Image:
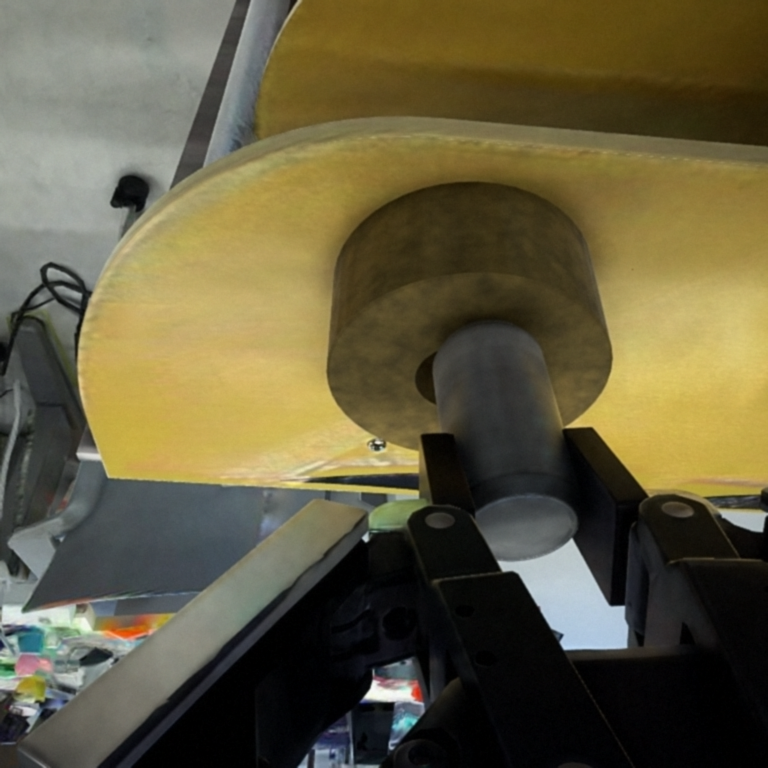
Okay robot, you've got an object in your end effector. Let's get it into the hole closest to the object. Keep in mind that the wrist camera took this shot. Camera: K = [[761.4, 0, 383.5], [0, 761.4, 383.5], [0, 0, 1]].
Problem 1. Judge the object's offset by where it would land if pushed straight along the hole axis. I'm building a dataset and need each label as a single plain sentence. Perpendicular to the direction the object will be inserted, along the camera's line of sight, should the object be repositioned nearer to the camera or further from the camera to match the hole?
It should be repositioned further from the camera.
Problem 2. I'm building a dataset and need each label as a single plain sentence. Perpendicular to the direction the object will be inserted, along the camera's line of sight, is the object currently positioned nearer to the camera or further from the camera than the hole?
It is positioned nearer to the camera.
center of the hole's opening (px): (467, 378)
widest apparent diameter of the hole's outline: 106 px
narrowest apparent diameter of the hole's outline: 66 px
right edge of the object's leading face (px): (534, 349)
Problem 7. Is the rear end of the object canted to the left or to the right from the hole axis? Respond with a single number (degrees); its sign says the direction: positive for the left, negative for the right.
-3.9
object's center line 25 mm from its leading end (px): (499, 427)
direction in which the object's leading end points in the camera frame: [-0.04, -0.69, 0.72]
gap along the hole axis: 2.9 mm
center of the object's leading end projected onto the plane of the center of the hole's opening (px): (484, 347)
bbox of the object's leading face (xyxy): [436, 317, 534, 390]
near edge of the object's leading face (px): (482, 318)
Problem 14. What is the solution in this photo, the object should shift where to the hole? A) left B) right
A
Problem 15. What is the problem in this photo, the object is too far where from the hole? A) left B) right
B
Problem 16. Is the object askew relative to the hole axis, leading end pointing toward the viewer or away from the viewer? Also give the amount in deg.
7.1° away
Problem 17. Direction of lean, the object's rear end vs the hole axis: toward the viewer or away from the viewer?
toward
